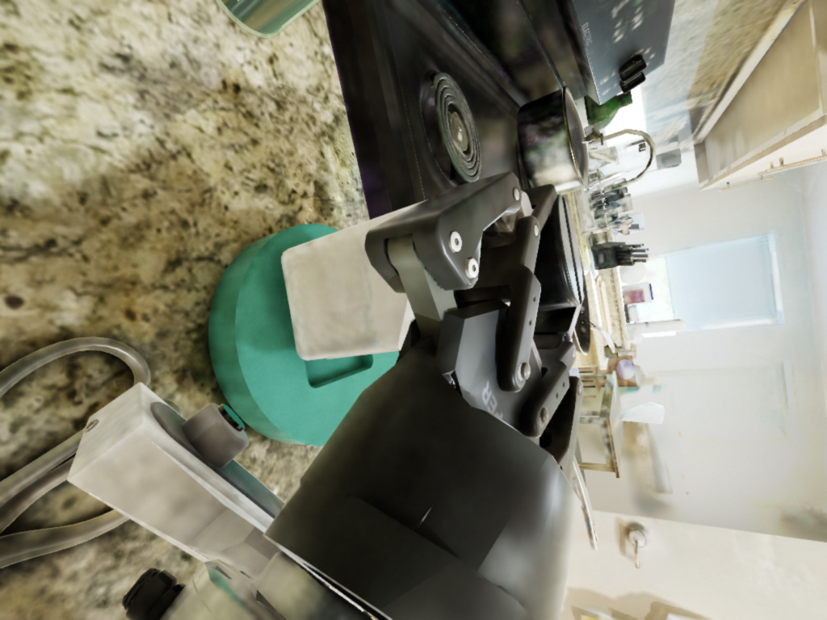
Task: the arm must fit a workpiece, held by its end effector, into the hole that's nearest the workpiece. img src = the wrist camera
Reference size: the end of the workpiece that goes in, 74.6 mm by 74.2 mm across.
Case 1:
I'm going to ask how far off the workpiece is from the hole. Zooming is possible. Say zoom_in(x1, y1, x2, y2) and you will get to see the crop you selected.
zoom_in(180, 110, 680, 610)
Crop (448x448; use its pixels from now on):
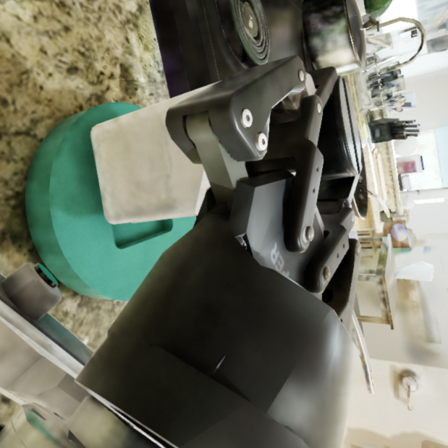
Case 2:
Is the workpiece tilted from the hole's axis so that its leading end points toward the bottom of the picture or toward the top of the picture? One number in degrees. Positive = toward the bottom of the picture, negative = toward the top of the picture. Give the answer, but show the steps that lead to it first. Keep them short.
Leading end at x=131, y=172
50 mm back along its center line: x=180, y=161
If it were straight, that would be at x=180, y=163
The difference has a component of 1.4 px toward the top of the picture
At about 1.36 px/mm, that's 1.4 / 1.36 = 1.0 mm
Its tail end leans asin(1.0 / 50) = 1° that way, so its leading end points toward the bottom of the picture
So: 1
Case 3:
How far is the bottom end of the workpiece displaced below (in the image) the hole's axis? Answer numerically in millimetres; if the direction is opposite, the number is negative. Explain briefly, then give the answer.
Leading end at x=131, y=172, hole at x=141, y=198
Gap along the axis ≈ 12.6 mm
Pushed straight in, it lands at x=120, y=175
Its miss has a component of 26.0 px toward the top of the picture
Scale that way ≈ 1.17 px/mm
Offset = 26.0 / 1.17 = 22.2 mm
So: -22.2
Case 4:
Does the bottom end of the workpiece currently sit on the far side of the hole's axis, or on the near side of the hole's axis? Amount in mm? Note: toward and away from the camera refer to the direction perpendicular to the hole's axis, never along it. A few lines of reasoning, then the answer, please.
Leading end at x=131, y=172, hole at x=141, y=198
Gap along the axis ≈ 12.6 mm
Pushed straight in, it lands at x=120, y=175
Its miss has a component of 16.1 px to the near side
Scale that way ≈ 0.85 px/mm
Offset = 16.1 / 0.85 = 18.9 mm
So: near side, 18.9 mm
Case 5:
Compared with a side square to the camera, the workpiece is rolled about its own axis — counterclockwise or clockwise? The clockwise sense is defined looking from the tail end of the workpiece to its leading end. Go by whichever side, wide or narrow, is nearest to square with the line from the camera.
clockwise
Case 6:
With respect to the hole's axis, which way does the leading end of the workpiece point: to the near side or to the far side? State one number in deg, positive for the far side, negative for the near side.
-1
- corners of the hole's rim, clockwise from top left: x=99, y=158, x=161, y=154, x=174, y=230, x=116, y=252
